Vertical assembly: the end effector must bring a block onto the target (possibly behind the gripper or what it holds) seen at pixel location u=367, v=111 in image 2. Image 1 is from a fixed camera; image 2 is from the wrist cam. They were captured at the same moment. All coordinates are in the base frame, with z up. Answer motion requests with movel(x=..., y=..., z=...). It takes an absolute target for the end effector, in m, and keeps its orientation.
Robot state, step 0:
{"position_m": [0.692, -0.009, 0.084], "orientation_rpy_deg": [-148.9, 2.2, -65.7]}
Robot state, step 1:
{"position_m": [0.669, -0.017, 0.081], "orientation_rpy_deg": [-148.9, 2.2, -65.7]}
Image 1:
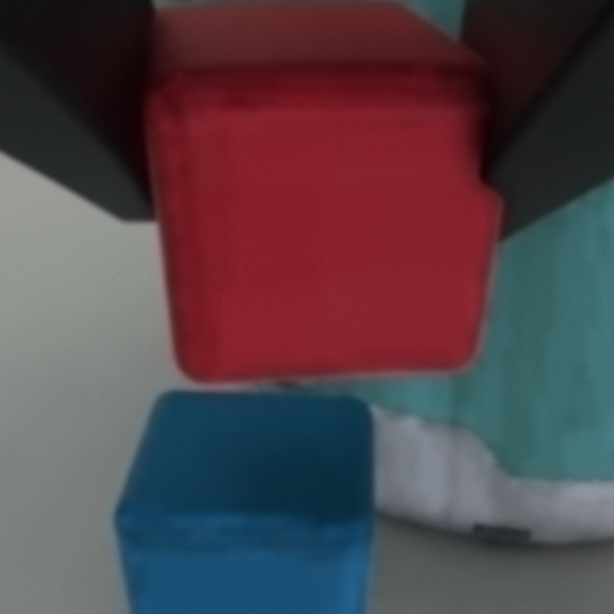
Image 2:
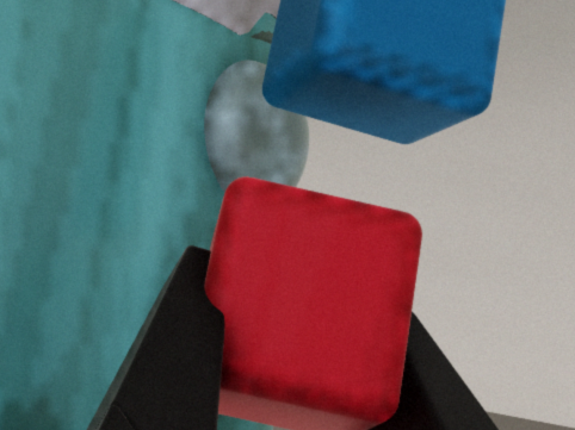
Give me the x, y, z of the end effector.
[0.669, -0.017, 0.081]
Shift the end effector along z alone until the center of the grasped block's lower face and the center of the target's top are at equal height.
movel(x=0.669, y=-0.017, z=0.063)
